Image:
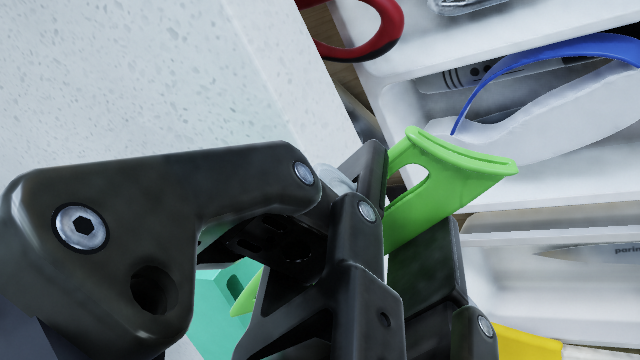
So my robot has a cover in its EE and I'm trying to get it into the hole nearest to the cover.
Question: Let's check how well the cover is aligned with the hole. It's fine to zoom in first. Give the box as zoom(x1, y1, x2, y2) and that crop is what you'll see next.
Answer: zoom(150, 220, 290, 360)
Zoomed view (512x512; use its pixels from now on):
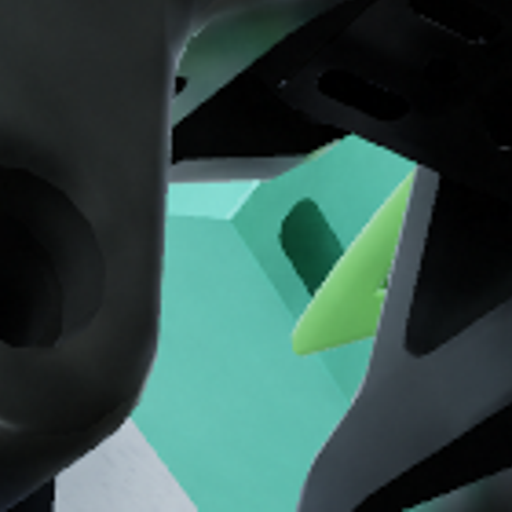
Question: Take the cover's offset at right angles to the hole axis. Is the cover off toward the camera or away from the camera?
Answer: toward the camera
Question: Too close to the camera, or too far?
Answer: Too close.
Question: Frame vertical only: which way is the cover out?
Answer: Toward the bottom
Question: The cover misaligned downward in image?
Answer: Yes
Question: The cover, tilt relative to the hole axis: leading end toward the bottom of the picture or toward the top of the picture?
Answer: Down
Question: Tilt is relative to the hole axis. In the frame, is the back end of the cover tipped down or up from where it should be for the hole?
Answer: up
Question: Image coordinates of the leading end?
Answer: (301, 338)
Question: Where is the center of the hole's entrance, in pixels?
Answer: (324, 266)
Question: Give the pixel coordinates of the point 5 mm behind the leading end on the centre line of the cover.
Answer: (337, 316)
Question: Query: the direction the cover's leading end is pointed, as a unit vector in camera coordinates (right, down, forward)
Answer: [-0.74, 0.53, 0.40]
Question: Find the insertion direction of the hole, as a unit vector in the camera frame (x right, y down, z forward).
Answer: [-0.83, 0.05, 0.56]
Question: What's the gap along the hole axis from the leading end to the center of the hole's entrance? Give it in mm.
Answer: 5.8 mm
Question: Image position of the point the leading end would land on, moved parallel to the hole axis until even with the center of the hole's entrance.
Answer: (258, 333)
